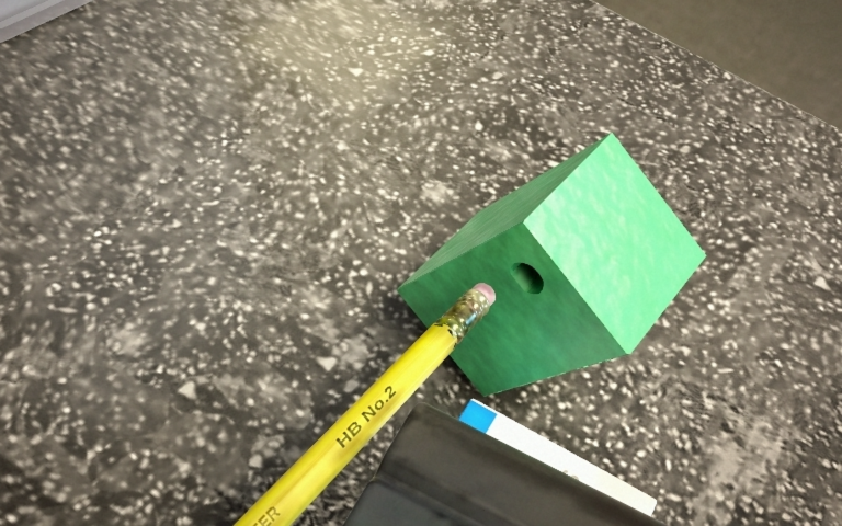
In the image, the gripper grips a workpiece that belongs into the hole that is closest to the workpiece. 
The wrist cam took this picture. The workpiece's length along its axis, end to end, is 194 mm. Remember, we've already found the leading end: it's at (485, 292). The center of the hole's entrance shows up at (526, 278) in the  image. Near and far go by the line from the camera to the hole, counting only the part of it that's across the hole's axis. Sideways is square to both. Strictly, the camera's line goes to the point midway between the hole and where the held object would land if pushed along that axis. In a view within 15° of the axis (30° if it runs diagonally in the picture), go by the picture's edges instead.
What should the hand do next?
Swing the workpiece's rear end 10° farther from the camera, pivoting on its leading end. Shift the workpiece 4.9 mm right and 6.2 mm closer to the camera. Then slide it straight in.
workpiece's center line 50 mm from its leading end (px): (369, 413)
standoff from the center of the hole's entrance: 7.2 mm
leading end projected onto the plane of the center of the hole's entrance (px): (502, 275)
